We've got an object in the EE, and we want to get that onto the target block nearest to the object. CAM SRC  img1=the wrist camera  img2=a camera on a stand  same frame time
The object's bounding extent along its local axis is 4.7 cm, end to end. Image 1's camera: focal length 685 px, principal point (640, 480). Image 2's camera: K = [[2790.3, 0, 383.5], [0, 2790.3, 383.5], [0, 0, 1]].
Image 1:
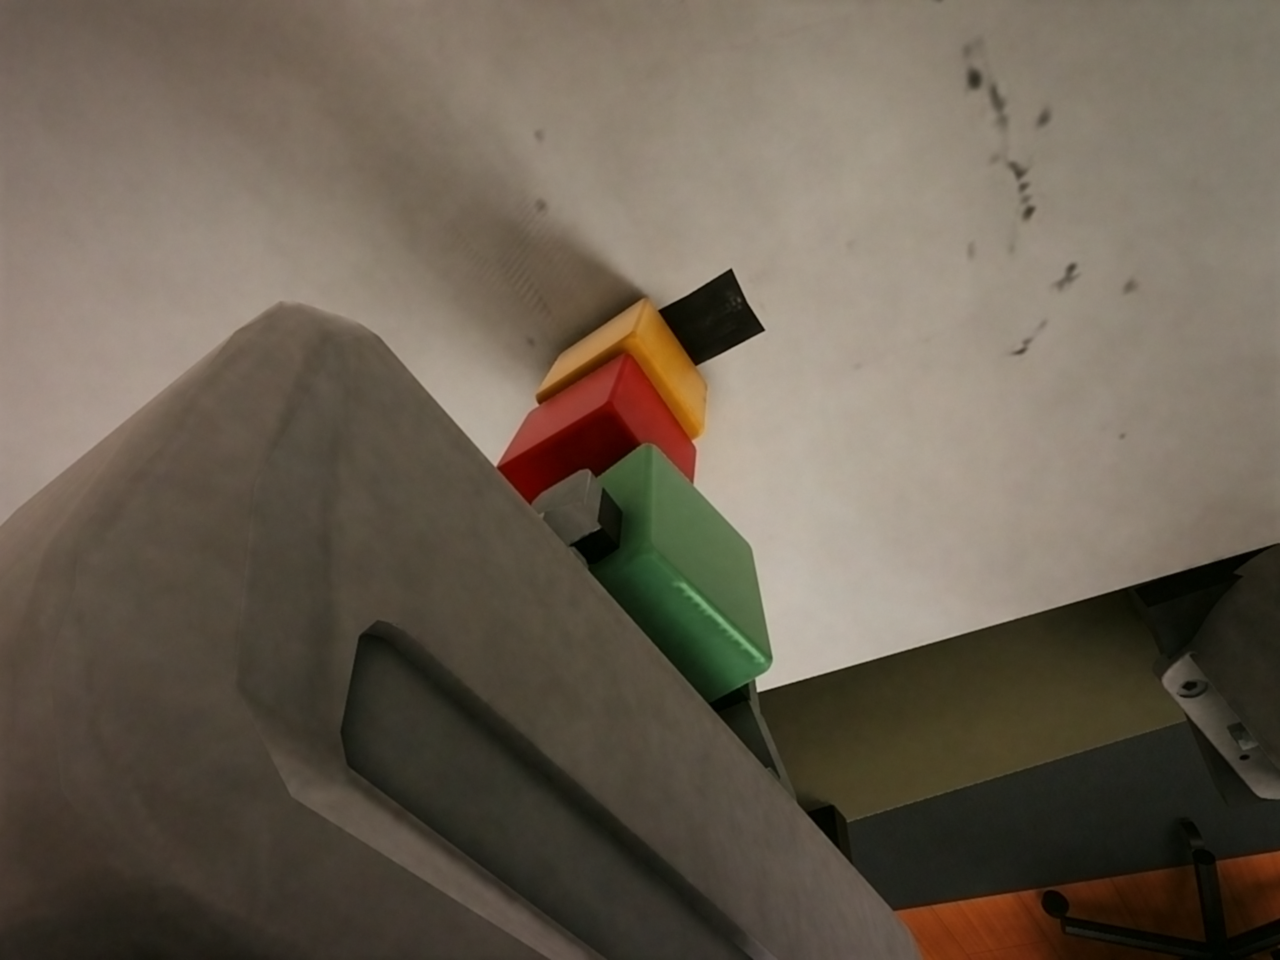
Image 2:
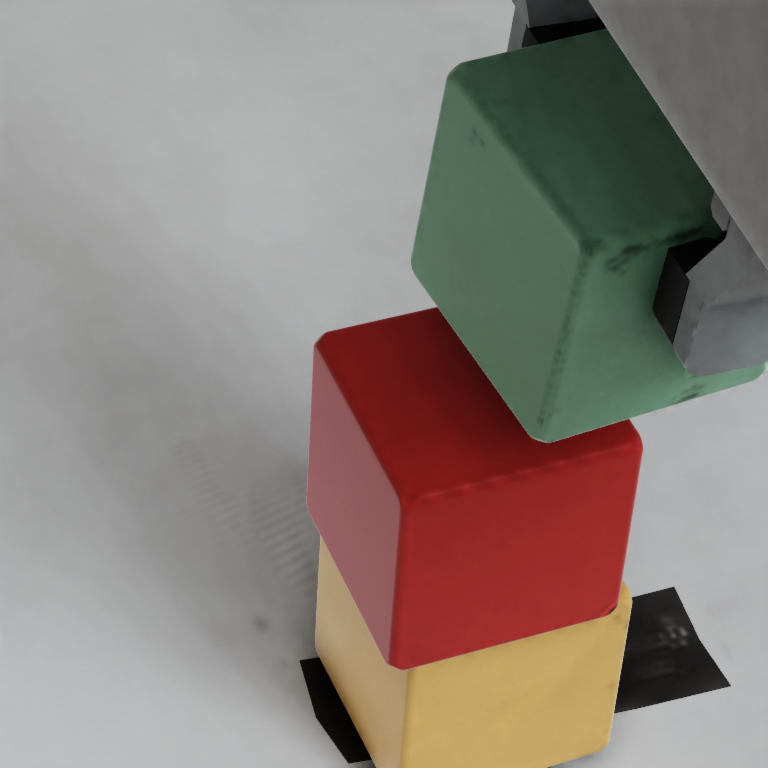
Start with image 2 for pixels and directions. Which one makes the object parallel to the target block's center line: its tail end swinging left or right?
left

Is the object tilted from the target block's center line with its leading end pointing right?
no

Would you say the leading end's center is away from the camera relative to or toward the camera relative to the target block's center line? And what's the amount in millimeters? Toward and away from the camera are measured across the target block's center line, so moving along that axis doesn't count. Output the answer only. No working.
toward, 2.5 mm

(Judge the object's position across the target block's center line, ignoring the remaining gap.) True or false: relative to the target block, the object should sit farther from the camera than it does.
True

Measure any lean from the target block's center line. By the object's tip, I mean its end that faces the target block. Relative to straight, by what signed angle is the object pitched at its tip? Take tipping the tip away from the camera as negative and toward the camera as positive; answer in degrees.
-2°

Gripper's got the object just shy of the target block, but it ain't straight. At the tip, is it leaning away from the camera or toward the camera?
Away

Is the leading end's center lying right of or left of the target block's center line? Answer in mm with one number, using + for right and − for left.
17.7

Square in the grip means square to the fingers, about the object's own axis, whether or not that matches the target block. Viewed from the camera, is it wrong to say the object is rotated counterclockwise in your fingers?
No

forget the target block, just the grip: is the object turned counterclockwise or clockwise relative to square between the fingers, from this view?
counterclockwise

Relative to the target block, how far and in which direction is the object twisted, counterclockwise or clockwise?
It's twisted 6° counterclockwise.

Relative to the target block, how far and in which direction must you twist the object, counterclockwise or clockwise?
Twist it 6° clockwise.
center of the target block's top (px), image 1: (591, 495)
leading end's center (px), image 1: (639, 537)
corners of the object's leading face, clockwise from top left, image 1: (525, 529), (649, 436), (753, 545), (631, 622)
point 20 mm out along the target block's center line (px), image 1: (579, 531)
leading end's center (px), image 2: (584, 324)
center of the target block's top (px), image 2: (476, 385)
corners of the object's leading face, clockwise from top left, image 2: (404, 267), (628, 208), (766, 381), (535, 451)
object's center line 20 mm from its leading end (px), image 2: (605, 241)
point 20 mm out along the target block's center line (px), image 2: (485, 303)
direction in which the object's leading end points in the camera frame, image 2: [-0.14, 0.69, 0.71]
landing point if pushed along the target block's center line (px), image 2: (572, 406)
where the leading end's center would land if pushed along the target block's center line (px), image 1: (647, 500)

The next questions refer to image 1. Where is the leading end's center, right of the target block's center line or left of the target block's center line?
right

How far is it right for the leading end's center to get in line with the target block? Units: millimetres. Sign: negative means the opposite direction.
-17.6
